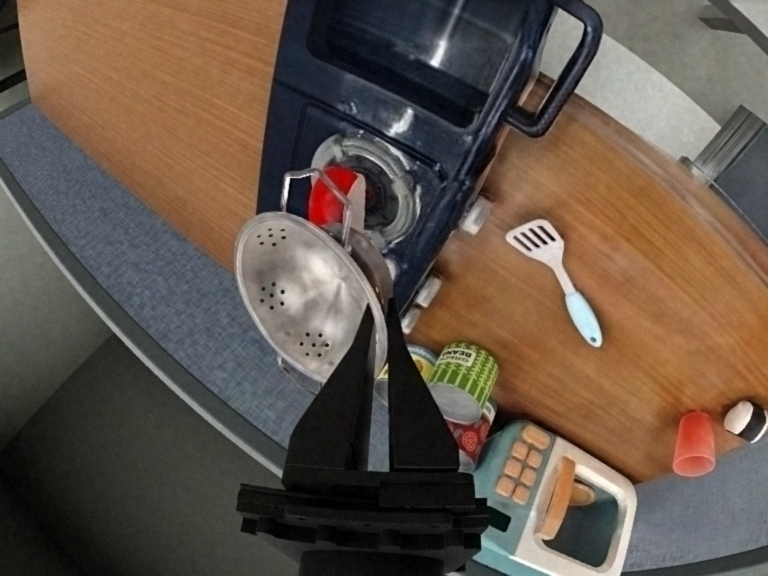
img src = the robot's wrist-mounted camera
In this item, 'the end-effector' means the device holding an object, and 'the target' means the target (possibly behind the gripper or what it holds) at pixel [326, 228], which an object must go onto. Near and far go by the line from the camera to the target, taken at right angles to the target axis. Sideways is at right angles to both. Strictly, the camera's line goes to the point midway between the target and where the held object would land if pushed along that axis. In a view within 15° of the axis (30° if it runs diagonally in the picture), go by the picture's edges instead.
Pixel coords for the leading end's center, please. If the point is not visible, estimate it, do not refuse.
[346, 274]
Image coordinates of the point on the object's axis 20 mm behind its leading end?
[323, 291]
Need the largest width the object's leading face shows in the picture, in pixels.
110
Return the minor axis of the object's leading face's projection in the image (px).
74
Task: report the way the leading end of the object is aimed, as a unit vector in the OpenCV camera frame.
[0.53, -0.47, 0.71]
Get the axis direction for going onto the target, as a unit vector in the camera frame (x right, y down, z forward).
[0.48, -0.60, 0.64]
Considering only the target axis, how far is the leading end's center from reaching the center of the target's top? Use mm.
23.6 mm
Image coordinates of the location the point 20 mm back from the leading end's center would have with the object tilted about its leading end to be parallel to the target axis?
[325, 296]
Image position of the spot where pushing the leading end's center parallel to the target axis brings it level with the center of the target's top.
[368, 251]
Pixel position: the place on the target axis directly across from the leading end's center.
[303, 249]
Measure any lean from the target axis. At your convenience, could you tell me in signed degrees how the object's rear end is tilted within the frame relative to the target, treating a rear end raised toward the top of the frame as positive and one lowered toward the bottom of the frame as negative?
+8°
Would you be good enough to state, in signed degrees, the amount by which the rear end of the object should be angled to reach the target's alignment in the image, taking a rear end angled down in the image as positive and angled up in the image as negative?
+8°
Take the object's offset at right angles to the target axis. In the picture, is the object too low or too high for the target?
It's too low in the picture.
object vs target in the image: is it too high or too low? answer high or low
low
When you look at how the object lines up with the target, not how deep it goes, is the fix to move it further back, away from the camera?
Yes
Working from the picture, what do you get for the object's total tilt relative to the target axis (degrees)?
9
